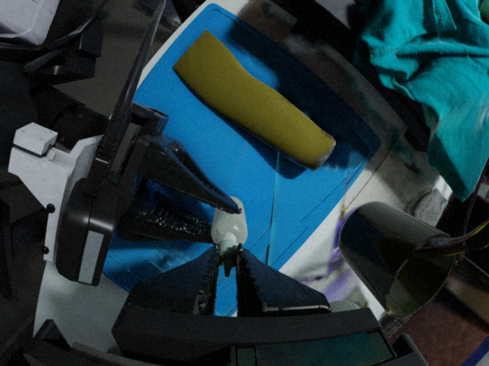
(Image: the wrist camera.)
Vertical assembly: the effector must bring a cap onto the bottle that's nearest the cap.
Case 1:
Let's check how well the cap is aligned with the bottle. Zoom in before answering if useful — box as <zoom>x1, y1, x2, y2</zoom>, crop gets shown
<zoom>180, 200, 280, 300</zoom>
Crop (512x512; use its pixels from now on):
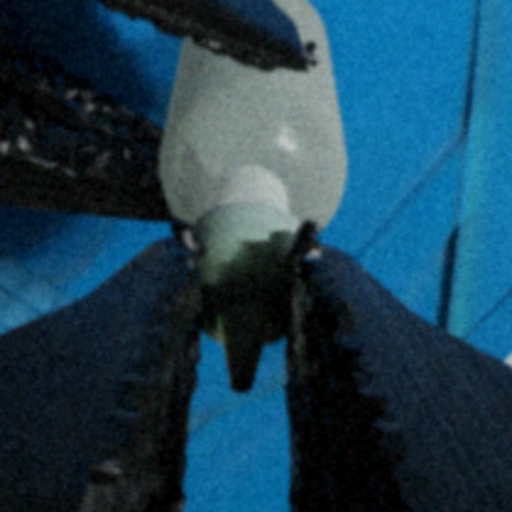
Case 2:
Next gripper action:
Tilt the cap's rear end 12° toward the viewer, pivoting on its leading end. Then guide it straight on.
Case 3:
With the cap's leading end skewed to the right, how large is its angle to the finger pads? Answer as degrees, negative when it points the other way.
0
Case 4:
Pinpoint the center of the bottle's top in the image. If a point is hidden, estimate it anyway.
[246, 233]
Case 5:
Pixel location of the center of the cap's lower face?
[247, 245]
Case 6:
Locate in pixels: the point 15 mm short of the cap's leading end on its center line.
[244, 329]
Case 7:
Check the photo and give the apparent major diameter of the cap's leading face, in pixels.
120
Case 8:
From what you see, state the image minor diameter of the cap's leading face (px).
90
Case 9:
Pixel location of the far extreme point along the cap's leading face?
[245, 289]
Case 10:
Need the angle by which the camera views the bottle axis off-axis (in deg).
28
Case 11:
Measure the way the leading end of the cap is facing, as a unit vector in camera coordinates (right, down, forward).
[-0.03, -0.41, 0.91]
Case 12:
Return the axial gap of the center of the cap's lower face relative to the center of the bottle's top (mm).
3.2
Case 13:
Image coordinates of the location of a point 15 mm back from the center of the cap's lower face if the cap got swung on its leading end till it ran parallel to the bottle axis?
[245, 307]
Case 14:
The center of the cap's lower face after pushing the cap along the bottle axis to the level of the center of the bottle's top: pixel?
[247, 233]
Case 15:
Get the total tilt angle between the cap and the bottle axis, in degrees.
12
